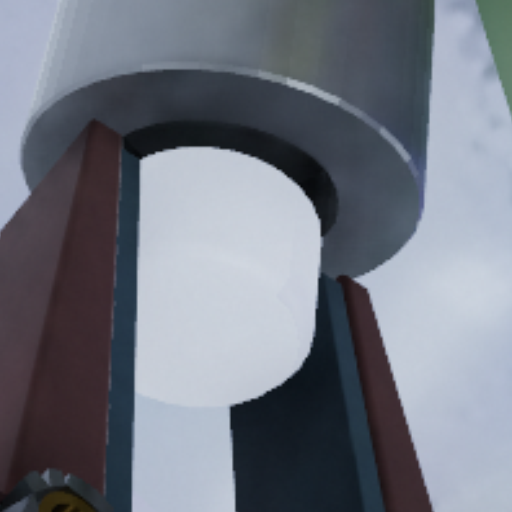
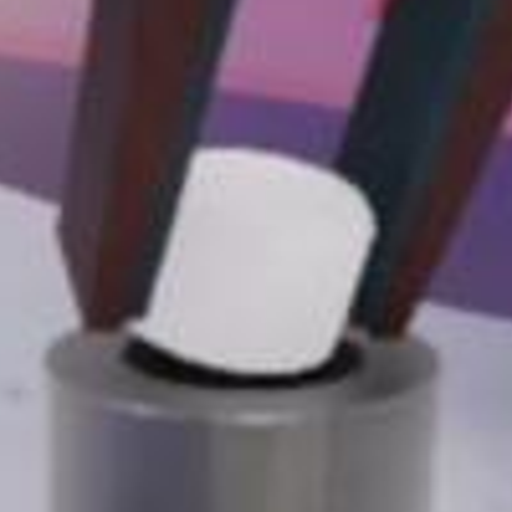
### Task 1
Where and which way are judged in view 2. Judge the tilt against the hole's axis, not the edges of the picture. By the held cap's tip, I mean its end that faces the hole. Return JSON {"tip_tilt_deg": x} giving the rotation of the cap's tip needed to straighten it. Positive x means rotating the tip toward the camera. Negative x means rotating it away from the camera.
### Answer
{"tip_tilt_deg": 10}
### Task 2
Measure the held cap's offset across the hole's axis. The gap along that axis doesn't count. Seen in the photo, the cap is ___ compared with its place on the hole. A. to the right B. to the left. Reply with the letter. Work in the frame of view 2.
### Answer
B
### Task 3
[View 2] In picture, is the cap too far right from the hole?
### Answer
No
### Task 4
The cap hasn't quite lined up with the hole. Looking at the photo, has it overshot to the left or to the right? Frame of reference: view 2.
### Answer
It has overshot to the left.
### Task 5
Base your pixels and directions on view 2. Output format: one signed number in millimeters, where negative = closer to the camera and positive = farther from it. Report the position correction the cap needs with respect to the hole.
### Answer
-2.2
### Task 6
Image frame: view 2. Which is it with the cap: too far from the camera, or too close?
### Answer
Too far from the camera, 2.2 mm.
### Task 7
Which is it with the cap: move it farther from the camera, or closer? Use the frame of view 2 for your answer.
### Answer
Move it closer to the camera, 2.2 mm.
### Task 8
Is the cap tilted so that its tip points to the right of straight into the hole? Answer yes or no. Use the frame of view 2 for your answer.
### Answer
no
